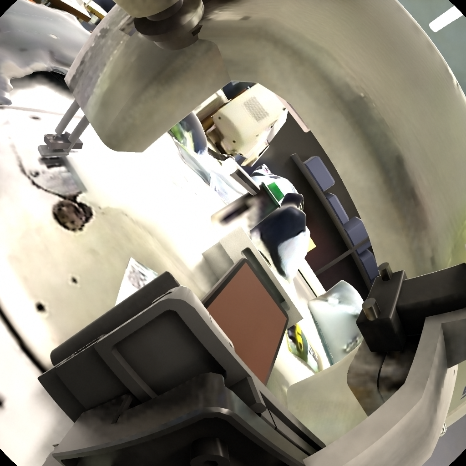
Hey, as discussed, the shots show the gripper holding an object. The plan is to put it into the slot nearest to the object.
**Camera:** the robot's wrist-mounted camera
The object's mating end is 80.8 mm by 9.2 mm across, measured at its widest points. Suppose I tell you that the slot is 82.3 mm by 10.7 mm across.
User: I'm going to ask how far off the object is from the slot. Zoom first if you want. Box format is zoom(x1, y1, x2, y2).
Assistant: zoom(200, 200, 360, 360)
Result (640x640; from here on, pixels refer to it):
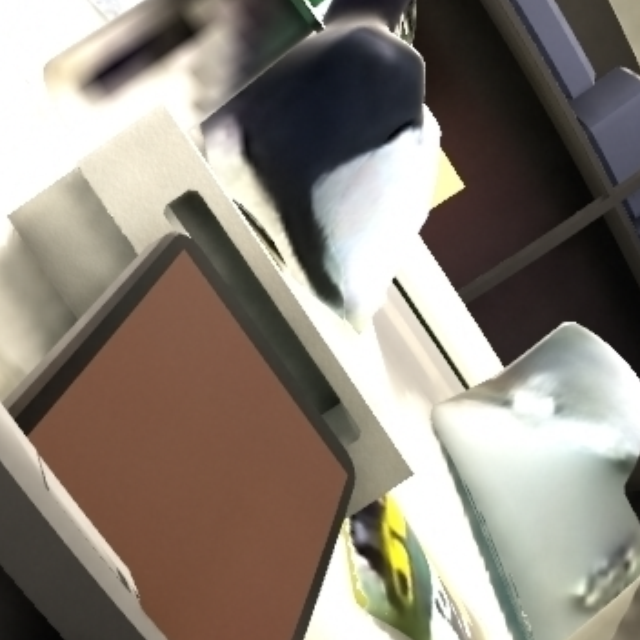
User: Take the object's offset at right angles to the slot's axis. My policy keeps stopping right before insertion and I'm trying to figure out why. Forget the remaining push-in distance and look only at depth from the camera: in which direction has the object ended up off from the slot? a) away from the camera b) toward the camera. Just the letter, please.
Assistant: a
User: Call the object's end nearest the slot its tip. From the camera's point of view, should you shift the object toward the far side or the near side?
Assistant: The near side
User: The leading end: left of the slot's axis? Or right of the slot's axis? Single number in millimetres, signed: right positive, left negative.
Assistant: -3.0
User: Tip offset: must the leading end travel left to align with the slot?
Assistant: No
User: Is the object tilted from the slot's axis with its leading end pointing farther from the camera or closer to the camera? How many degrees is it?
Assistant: Closer, 10°
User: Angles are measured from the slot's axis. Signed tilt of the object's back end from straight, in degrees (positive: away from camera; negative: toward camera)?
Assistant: +10°
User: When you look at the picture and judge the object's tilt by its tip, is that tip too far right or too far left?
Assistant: The tip is too far right.
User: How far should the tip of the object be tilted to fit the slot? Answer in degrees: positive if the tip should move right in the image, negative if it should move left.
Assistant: -25°
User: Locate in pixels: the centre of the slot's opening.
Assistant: x=266, y=327
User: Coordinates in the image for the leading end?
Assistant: x=264, y=357
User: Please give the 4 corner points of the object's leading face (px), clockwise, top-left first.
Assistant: x=164, y=246, x=191, y=230, x=356, y=459, x=327, y=470
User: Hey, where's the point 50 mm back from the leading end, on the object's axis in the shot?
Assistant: x=195, y=486
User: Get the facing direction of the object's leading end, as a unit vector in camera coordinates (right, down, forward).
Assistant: [0.39, -0.31, 0.87]
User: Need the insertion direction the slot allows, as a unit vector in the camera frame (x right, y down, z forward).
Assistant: [0.06, -0.02, 1.00]
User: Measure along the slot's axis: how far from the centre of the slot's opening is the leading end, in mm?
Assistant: Can't tell exactly when looking along the axis: roughly 0 to 22 mm. A look from the side would help.
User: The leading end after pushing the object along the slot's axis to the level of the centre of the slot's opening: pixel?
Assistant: x=259, y=343
